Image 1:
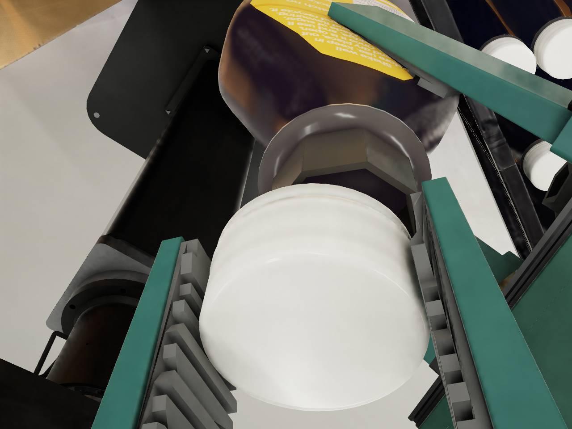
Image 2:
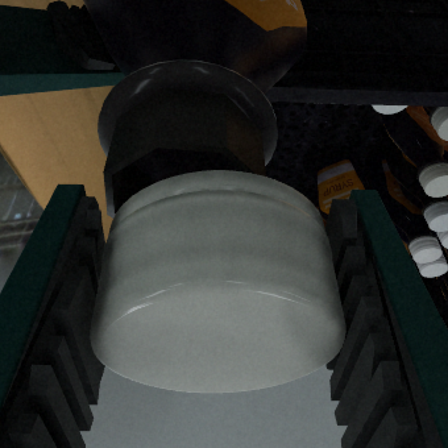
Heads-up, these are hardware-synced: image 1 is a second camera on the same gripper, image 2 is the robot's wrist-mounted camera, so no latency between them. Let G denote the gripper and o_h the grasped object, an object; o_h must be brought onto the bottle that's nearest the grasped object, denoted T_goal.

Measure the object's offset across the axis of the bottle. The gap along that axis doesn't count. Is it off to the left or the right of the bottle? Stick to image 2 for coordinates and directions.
right
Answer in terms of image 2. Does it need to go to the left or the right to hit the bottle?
left
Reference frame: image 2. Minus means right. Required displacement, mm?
6 mm
